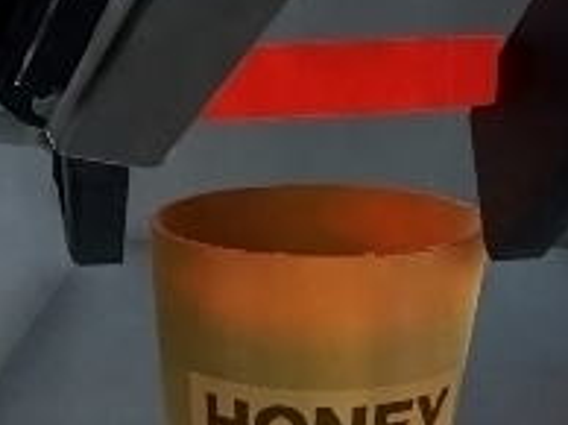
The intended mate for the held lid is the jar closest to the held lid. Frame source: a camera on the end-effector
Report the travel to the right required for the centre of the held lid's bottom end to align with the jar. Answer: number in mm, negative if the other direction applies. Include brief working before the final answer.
Bottom at (291, 109), jar at (315, 216)
Gap along the axis ≈ 14.7 mm
Pushed straight on, it lands at (286, 225)
Its miss has a component of 28.8 px to the left
Scale that way ≈ 7.67 px/mm
Offset = 28.8 / 7.67 = 3.8 mm
Final answer: 3.8
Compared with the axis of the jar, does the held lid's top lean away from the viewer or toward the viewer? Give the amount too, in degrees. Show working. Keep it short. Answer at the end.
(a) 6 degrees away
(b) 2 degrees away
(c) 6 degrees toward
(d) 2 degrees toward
If it were straight, the held lid would be seen about 82° from end-on
It's seen about 88° from end-on
Its top leans 88 - 82 = 6° away from the viewer, so its bottom points toward the viewer
Final answer: a
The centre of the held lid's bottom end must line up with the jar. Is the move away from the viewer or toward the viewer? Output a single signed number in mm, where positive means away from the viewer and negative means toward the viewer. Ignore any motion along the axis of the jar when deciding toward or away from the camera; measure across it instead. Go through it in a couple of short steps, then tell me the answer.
Bottom at (291, 109), jar at (315, 216)
Gap along the axis ≈ 14.7 mm
Pushed straight on, it lands at (286, 225)
Its miss has a component of 9.5 px toward the viewer
Scale that way ≈ 1.68 px/mm
Offset = 9.5 / 1.68 = 5.7 mm
Final answer: 5.7
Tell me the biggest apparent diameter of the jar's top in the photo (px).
345
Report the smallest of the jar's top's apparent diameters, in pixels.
74
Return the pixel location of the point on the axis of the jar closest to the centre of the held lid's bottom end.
(321, 103)
